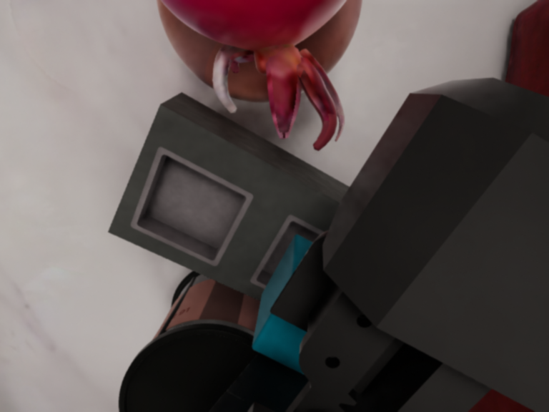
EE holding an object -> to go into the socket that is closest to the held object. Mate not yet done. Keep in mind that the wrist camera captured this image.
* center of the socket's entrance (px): [307, 269]
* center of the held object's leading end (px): [313, 283]
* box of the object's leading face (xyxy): [258, 232, 372, 329]
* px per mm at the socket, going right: 1.9
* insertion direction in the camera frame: [0.02, -0.44, 0.90]
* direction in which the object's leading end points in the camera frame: [0.09, -0.36, 0.93]
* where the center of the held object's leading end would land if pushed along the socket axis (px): [312, 272]
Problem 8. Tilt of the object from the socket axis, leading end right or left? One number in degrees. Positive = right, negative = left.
3.0
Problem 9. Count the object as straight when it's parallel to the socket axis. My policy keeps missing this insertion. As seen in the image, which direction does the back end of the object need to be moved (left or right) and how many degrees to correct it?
Right, 3.0 degrees
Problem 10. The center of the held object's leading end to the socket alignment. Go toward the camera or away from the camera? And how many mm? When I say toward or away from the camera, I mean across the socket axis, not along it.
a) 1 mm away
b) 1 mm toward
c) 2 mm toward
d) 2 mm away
c
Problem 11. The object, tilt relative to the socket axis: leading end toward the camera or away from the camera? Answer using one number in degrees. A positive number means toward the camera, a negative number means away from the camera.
-5.8
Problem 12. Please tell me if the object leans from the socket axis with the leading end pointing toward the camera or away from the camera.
away
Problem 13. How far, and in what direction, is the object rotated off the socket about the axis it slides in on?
1.5 degrees counterclockwise
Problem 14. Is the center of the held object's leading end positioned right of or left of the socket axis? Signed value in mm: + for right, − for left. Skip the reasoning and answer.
2
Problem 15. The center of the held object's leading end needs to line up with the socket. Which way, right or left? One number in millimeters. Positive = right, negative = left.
-2
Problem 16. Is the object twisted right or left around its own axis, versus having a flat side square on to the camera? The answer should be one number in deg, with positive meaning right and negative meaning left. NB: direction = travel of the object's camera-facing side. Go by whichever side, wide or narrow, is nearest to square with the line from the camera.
32.6
